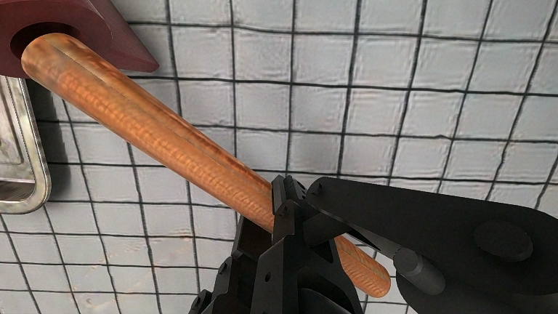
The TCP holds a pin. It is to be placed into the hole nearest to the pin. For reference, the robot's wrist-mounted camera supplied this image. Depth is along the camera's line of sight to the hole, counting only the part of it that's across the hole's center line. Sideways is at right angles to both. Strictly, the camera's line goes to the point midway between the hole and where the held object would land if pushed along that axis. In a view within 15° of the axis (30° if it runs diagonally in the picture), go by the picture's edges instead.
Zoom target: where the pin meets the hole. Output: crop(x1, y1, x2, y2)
crop(0, 0, 290, 290)
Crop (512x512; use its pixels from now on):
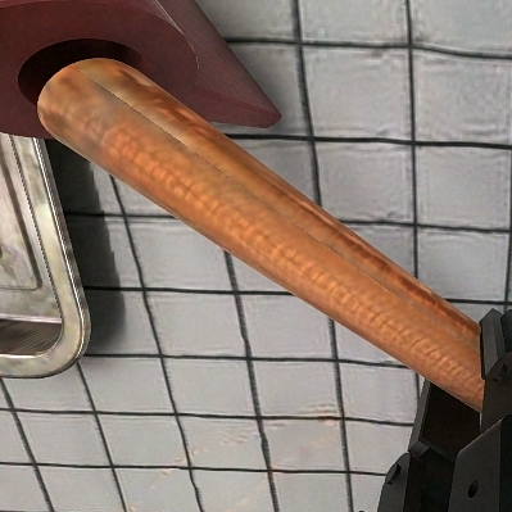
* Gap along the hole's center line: 6 mm
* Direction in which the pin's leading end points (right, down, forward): [-0.74, -0.60, -0.31]
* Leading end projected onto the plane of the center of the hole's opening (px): (71, 76)
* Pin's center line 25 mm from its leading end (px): (194, 171)
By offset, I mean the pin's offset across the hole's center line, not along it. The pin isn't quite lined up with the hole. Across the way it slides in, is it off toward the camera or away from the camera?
toward
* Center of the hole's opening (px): (91, 81)
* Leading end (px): (91, 99)
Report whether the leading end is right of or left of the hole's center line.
Left
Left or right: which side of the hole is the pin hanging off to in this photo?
left
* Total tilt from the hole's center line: 16.8°
